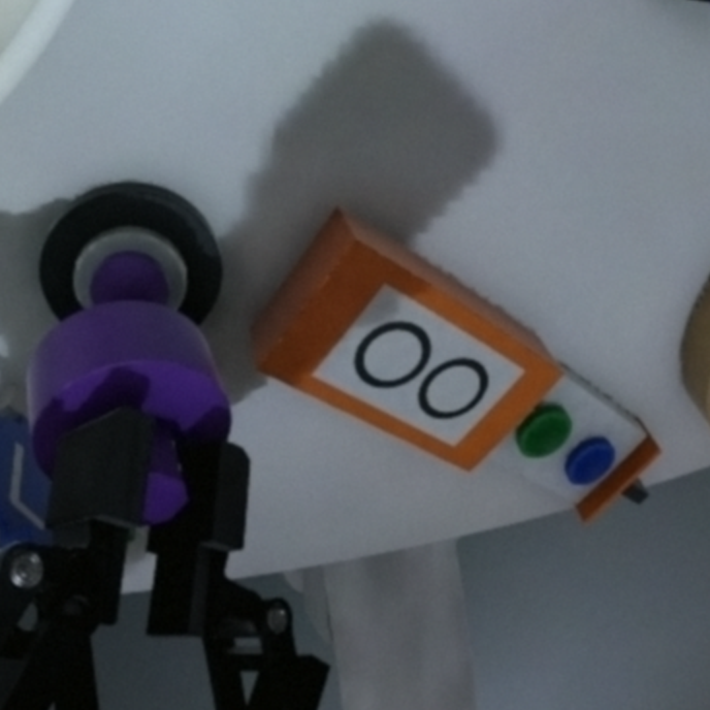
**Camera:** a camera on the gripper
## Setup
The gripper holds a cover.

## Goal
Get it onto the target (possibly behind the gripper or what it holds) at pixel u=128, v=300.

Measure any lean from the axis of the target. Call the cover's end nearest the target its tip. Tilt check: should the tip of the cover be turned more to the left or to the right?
right
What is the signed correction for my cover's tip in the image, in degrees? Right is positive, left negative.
11.0°
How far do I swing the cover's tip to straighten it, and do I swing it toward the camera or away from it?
4.0°, away from the camera
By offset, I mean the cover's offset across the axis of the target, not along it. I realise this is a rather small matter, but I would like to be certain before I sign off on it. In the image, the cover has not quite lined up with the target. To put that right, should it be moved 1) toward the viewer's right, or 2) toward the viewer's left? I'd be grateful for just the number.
1
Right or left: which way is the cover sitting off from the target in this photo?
left
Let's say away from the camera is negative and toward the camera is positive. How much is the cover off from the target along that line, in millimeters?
+2.2 mm
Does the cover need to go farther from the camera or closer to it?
Farther from the camera, by 2.2 mm.
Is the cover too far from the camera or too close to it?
Too close to the camera, by 2.2 mm.
